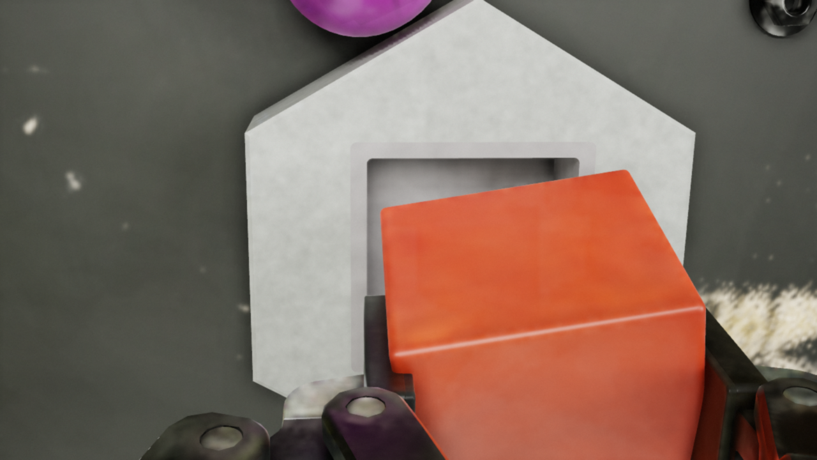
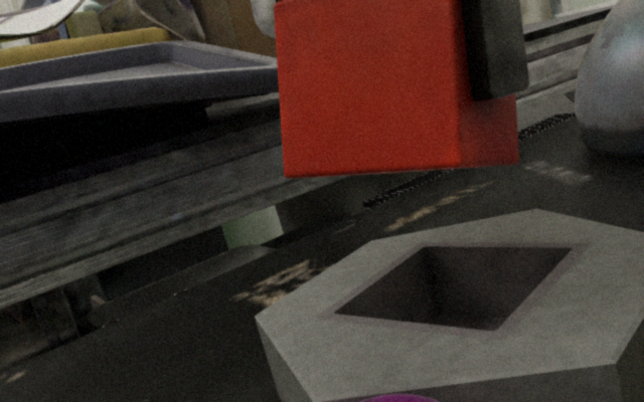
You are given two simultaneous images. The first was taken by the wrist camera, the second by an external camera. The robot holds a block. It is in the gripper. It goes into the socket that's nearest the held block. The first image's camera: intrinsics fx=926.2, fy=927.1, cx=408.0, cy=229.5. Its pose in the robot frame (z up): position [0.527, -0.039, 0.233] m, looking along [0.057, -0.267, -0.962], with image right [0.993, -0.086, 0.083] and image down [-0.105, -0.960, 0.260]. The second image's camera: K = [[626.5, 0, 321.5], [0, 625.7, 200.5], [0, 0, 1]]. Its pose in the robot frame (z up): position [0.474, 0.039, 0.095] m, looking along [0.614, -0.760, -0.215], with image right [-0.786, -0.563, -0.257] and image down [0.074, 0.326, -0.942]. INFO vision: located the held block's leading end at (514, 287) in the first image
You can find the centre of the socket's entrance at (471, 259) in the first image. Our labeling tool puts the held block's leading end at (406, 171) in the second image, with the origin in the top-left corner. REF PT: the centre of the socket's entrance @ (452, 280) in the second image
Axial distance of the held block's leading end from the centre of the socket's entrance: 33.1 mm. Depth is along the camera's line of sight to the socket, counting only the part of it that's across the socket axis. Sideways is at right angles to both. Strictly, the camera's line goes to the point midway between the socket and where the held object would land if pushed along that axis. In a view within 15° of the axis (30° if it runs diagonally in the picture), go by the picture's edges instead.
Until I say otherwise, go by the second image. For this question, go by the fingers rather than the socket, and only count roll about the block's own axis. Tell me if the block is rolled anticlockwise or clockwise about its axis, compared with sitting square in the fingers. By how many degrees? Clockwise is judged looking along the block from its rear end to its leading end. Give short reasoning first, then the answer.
Across its leading end, its midline runs from (330, 176) to (494, 165)
Square in the fingers, that would run from (338, 176) to (488, 166)
So it's rolled about 9° anticlockwise
Final answer: 9° anticlockwise

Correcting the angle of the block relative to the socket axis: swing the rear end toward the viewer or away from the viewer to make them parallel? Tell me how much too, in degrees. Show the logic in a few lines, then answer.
If it were straight, the block would be seen about 78° from end-on
It's seen about 90° from end-on
Its rear end leans 90 - 78 = 12° away from the viewer, so its leading end points toward the viewer
Final answer: 12° toward

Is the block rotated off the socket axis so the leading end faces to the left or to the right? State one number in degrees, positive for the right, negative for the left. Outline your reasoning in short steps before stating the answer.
Leading end at (406, 171)
30 mm back along its center line: (399, 56)
If it were straight, that would be at (379, 58)
The difference has a component of 20.4 px to the right
At about 3.95 px/mm, that's 20.4 / 3.95 = 5.2 mm
Its rear end leans asin(5.2 / 30) = 10° that way, so its leading end points to the left
Final answer: -10

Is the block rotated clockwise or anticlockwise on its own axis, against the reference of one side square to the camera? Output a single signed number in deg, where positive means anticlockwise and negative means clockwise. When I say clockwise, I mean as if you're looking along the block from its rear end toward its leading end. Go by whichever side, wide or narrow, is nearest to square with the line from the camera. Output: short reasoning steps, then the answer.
Across its leading end, its midline runs from (330, 176) to (494, 165)
Square to the camera, that would run from (318, 177) to (497, 165)
So it's rolled about 25° clockwise
Final answer: -25

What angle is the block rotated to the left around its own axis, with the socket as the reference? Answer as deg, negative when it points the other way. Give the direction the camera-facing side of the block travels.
-10

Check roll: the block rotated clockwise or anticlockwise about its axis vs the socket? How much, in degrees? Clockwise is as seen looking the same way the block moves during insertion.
10° anticlockwise

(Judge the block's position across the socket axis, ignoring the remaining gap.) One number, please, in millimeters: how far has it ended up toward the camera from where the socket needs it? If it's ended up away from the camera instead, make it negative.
+1.5 mm

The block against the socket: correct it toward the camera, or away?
away
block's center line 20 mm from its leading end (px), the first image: (531, 350)
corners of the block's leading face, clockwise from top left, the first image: (378, 206), (628, 166), (634, 359), (414, 392)
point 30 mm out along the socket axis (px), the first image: (493, 302)
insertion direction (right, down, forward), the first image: [-0.08, -0.26, 0.96]
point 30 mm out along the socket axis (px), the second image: (428, 176)
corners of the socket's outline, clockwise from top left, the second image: (332, 313), (424, 246), (573, 247), (495, 331)
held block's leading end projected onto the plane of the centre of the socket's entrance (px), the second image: (433, 286)
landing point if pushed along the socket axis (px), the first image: (486, 241)

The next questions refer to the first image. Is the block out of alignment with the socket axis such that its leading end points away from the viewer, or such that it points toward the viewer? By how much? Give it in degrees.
13° toward
